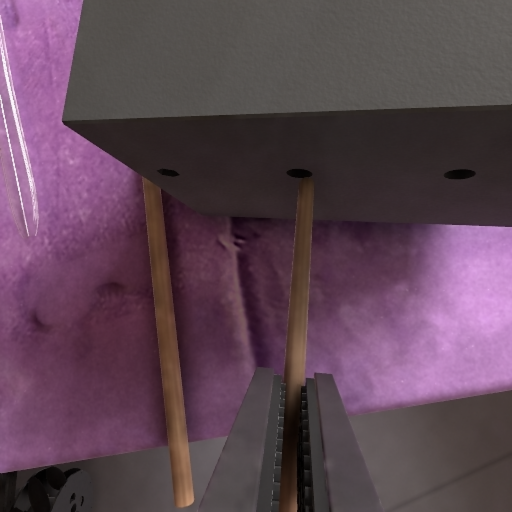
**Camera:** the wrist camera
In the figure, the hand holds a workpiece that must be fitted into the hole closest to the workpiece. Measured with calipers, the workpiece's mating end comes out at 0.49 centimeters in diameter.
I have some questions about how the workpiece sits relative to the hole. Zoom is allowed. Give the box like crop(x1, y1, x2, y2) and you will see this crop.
crop(230, 140, 380, 290)
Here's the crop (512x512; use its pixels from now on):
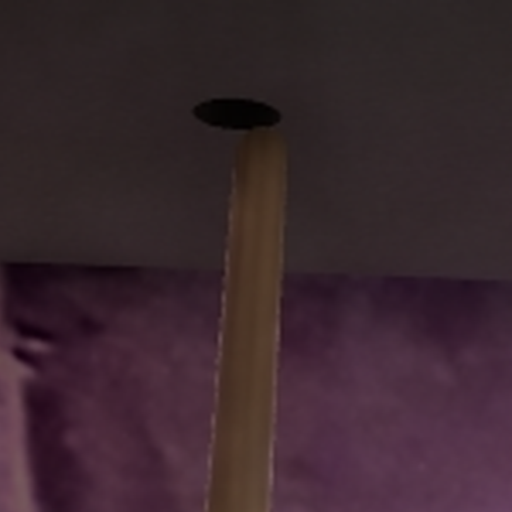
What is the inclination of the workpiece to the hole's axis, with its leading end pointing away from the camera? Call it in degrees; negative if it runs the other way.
0
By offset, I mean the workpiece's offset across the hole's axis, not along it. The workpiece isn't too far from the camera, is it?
No, it isn't.
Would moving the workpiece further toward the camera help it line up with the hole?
No
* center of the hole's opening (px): [236, 114]
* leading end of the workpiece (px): [262, 130]
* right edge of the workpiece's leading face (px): [287, 131]
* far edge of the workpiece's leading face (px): [261, 138]
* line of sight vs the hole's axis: 70°
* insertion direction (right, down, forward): [0.10, -0.99, 0.14]
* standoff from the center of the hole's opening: 1.9 mm
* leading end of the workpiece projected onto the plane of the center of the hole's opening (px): [264, 107]
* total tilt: 1°
